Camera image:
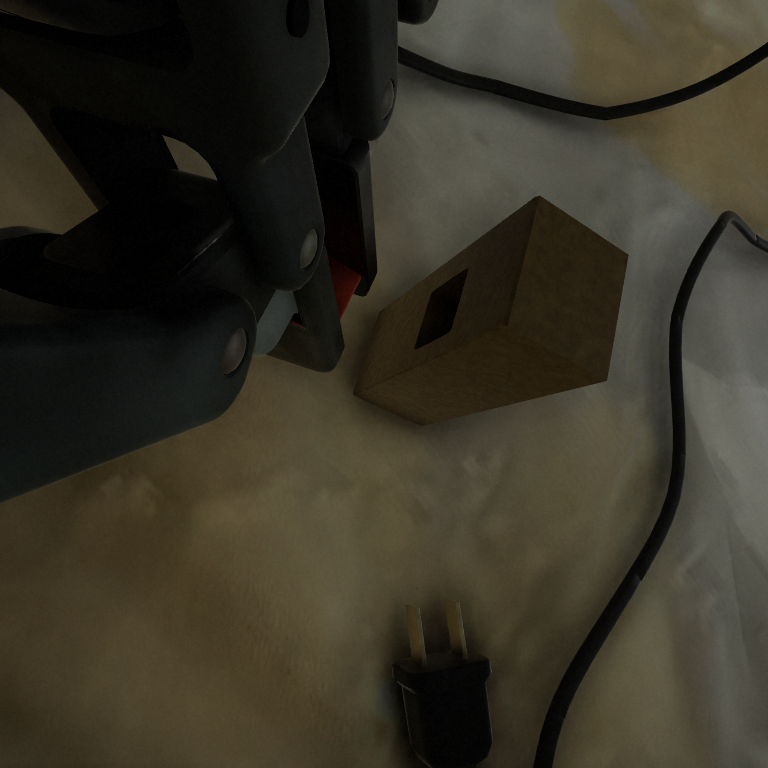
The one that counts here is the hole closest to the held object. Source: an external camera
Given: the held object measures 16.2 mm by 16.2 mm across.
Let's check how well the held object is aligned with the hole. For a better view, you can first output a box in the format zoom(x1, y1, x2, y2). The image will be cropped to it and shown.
zoom(260, 200, 520, 460)
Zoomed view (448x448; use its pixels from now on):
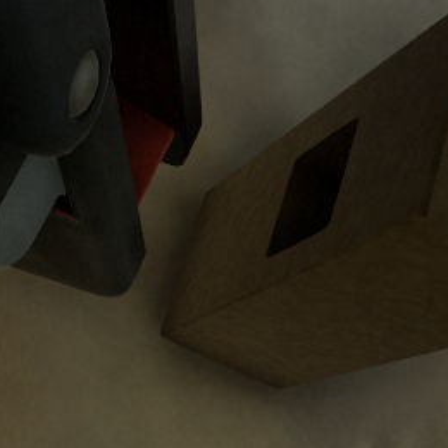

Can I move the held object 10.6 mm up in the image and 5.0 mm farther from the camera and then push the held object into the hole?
No. Swing the held object's back end 3° down in the image and 2° closer to the camera, pivoting on its leading end. Roll it 11° counterclockwise, as seen from its back end. Then make that move, and push it straight in.

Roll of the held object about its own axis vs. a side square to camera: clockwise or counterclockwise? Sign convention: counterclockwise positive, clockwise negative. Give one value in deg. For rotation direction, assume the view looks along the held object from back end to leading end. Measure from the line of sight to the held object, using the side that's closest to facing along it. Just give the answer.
15
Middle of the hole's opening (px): (310, 189)
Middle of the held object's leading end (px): (135, 191)
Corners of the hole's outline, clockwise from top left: (295, 158), (361, 113), (328, 227), (264, 260)
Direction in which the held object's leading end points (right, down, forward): [0.84, 0.46, 0.30]
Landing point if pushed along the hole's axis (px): (286, 266)
